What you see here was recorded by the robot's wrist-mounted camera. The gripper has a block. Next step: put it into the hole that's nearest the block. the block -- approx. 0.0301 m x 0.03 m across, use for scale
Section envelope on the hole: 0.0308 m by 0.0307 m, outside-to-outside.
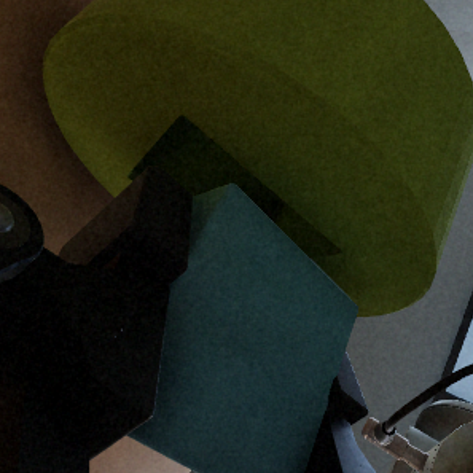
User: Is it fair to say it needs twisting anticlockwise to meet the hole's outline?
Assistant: Yes

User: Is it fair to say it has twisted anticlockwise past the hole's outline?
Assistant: No

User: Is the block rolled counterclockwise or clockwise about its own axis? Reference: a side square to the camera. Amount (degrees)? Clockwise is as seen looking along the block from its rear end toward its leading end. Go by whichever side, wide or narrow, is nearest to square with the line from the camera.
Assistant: 30.1° clockwise

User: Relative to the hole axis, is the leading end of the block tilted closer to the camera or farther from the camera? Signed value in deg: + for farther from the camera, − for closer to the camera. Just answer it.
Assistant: 5.3

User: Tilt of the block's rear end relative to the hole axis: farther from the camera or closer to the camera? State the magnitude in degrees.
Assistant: 5.3° closer

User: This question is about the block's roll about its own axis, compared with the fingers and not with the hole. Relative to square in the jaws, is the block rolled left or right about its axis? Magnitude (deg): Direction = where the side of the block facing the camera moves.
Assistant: 0.4° left

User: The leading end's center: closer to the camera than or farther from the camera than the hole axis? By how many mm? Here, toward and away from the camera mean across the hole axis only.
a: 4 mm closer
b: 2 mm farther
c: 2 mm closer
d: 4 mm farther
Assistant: b

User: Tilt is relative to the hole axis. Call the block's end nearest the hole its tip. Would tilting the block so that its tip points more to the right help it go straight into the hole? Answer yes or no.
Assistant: yes

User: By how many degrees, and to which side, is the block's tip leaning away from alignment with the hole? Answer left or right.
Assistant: 2.0 degrees, left

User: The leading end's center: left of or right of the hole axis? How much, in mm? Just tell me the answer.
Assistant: 7 mm right

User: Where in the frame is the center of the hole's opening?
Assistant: (222, 210)

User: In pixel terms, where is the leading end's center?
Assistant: (239, 259)

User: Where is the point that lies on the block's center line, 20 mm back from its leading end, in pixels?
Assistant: (180, 371)

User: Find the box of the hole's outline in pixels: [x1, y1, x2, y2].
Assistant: [126, 113, 344, 268]

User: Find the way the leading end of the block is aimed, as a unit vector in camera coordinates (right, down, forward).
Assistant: [0.40, -0.76, 0.52]

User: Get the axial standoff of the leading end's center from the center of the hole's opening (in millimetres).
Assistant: 5

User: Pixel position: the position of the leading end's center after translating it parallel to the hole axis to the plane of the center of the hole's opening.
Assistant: (254, 234)
